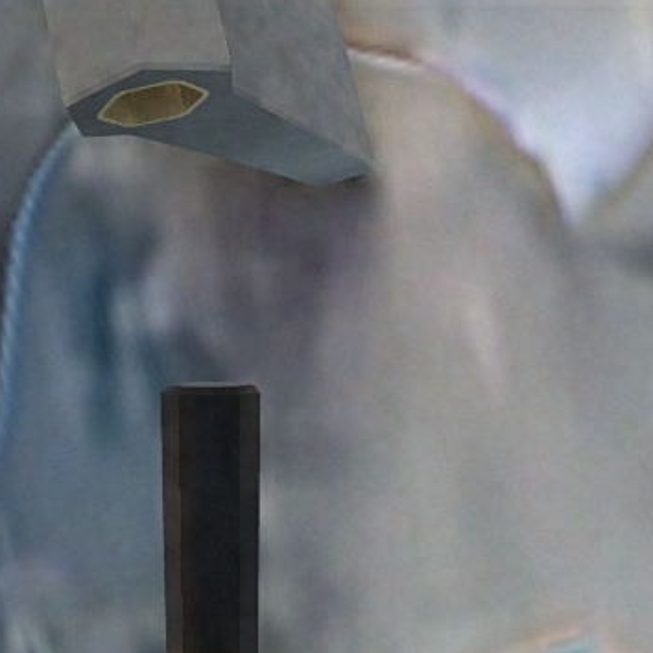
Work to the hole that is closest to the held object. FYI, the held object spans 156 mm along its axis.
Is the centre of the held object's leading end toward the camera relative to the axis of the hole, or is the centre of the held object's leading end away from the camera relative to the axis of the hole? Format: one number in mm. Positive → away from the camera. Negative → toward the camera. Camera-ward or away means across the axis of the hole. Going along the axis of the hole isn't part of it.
-5
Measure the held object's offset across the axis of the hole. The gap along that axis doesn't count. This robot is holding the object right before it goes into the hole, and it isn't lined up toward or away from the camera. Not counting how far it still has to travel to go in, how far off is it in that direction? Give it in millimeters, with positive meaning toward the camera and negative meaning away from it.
+5 mm
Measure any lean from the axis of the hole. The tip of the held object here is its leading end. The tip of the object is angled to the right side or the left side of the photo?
It is angled to the right side.
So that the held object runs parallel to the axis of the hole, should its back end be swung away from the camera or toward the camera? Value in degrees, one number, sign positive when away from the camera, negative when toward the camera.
-7.7
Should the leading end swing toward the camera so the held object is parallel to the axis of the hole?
No
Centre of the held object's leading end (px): (210, 384)
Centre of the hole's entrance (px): (152, 104)
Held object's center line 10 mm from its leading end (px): (211, 514)
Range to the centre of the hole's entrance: 7.8 cm
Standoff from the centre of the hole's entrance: 25 mm
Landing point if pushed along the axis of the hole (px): (146, 82)
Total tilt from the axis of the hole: 13.5 deg
